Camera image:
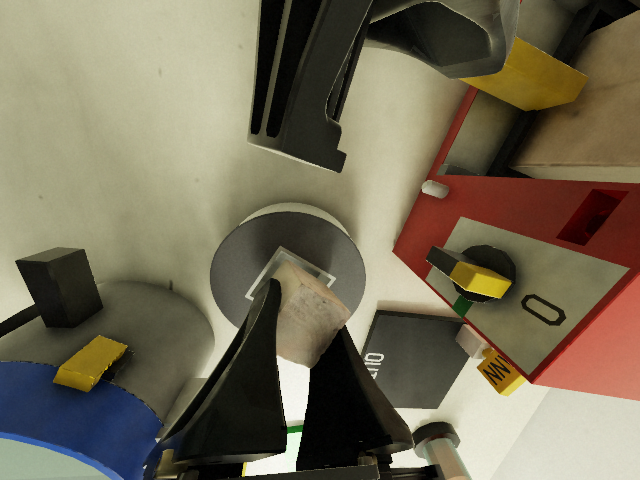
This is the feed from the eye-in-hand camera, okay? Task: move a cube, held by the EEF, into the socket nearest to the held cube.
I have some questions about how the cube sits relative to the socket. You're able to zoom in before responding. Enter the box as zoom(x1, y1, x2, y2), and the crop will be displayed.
zoom(230, 210, 400, 380)
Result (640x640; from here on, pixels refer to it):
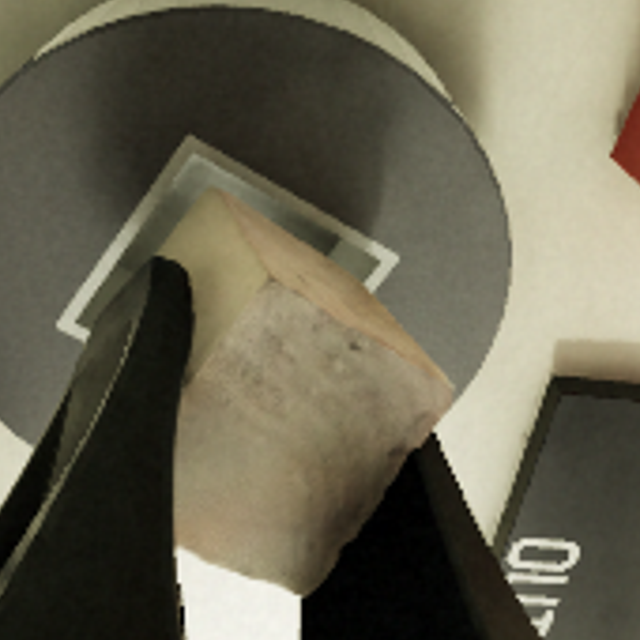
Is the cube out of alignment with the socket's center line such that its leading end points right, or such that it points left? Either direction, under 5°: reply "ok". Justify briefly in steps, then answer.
Leading end at (226,315)
30 mm back along its center line: (268,408)
If it were straight, that would be at (212,437)
The difference has a component of 52.3 px right
At about 6.59 px/mm, that's 52.3 / 6.59 = 7.9 mm
Its back end leans asin(7.9 / 30) = 15° that way, so its leading end points left
Final answer: Left
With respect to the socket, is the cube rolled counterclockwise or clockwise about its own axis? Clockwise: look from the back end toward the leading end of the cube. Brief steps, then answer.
Across its leading end, its midline runs from (163,400) to (288,231)
Matched to the socket, that would run from (173,405) to (279,226)
So it's rolled about 7° clockwise
Final answer: Clockwise
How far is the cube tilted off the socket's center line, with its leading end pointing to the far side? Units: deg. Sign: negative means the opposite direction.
+10
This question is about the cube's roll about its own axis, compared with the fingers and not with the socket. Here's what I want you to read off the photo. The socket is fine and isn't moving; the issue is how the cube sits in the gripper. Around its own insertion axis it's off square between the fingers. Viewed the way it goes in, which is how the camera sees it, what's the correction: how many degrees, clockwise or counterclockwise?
6 degrees counterclockwise
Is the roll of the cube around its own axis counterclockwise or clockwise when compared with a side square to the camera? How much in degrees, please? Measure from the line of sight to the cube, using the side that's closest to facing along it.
31° counterclockwise
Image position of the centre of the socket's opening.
(228,291)
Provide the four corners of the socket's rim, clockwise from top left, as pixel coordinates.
(189,150), (382,260), (261,412), (73,323)
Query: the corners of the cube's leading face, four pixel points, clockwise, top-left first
(208,178), (360,278), (242,438), (73,358)
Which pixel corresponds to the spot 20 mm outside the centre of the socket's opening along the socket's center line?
(220,358)
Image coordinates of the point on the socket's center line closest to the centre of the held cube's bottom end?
(225,316)
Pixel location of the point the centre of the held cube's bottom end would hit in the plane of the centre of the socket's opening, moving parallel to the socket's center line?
(229,291)
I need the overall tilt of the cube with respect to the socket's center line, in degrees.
18
